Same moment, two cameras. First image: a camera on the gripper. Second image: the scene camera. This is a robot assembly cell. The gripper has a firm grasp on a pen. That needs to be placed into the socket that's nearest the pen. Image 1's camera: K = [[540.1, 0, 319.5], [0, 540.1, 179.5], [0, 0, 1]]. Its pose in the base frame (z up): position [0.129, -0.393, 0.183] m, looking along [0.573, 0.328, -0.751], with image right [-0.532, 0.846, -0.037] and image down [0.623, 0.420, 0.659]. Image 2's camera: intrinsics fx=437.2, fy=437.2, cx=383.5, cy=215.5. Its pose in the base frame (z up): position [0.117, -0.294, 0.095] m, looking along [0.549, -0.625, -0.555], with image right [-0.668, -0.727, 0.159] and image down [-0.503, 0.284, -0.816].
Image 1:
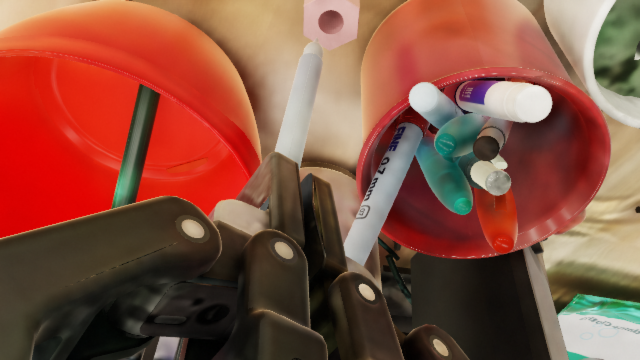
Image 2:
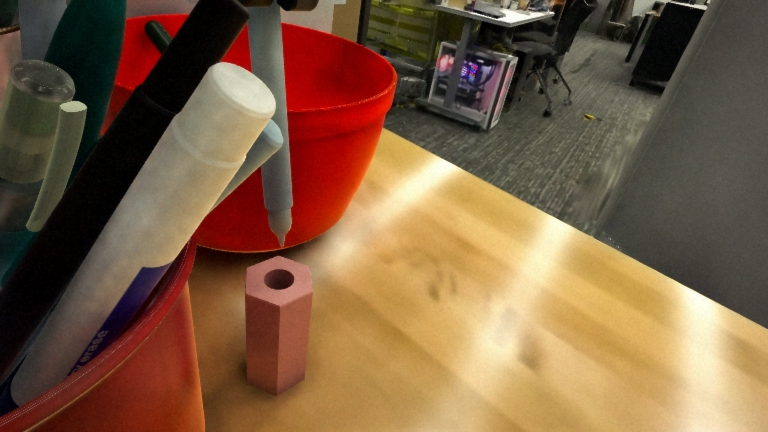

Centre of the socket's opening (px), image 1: [330, 22]
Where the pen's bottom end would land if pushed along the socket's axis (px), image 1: [318, 26]
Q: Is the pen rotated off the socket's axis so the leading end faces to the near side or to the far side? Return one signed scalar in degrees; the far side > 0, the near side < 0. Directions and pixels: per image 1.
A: -10
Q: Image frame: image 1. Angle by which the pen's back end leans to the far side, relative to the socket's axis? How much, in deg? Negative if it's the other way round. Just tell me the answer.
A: 10
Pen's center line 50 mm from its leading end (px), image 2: [268, 78]
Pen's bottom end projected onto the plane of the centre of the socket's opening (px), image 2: [281, 268]
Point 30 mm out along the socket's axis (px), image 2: [282, 198]
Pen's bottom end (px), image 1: [317, 37]
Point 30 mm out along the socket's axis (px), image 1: [328, 63]
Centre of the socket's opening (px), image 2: [279, 279]
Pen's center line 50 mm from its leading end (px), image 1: [291, 140]
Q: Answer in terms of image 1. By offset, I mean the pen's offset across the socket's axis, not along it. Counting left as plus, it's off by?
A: 4.5 mm
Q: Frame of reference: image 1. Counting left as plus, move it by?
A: -4.5 mm
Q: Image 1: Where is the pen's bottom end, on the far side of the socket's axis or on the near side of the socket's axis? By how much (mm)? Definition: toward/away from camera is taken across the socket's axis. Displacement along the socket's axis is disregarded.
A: Far side, 1.8 mm
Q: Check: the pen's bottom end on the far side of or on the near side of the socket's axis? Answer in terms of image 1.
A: Far side
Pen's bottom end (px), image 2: [282, 246]
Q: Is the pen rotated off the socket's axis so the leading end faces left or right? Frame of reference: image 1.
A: Right
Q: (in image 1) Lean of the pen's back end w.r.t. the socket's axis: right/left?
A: Left
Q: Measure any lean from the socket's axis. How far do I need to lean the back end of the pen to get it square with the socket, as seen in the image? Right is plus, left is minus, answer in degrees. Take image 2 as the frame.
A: 6°
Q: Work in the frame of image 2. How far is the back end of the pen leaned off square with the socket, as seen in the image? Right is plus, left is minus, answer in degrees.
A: -6°
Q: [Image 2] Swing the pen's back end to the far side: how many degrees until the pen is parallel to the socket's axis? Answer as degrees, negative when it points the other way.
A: -10
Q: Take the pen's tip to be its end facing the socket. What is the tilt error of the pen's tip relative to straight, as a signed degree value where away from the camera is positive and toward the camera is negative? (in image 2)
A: -10°
